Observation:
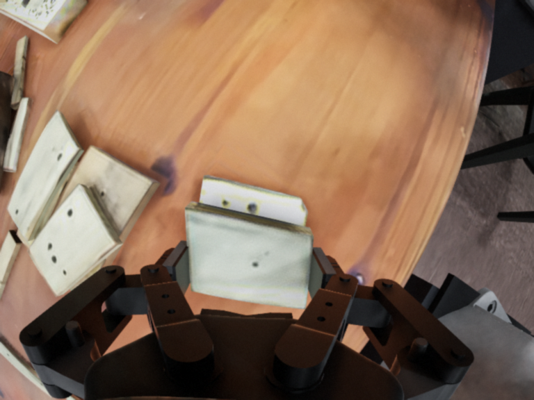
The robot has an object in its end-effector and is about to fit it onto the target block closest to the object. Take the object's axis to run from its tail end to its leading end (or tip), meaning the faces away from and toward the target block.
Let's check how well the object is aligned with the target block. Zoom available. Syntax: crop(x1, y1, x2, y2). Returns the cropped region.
crop(140, 70, 390, 320)
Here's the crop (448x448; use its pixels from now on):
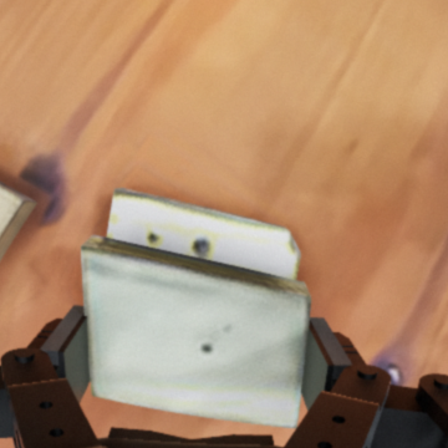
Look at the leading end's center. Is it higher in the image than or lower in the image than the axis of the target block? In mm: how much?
lower, 19.8 mm
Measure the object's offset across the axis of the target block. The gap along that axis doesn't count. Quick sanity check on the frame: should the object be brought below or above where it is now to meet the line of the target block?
Above
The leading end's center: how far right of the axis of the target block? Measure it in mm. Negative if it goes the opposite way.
-0.9
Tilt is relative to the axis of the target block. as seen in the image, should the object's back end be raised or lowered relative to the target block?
it should be raised.
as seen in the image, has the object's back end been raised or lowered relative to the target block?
it's been lowered.
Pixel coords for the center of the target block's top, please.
[199, 265]
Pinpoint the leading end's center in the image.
[196, 328]
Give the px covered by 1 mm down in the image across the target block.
3.0
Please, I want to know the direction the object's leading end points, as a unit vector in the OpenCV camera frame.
[-0.04, -0.15, 0.99]
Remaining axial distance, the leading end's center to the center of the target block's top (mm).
Hard to tell from nearly end-on: roughly 0 to 12 mm. A side view would help.
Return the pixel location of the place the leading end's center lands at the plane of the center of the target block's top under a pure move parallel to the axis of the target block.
[197, 323]
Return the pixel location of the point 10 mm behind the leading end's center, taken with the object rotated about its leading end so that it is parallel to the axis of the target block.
[195, 336]
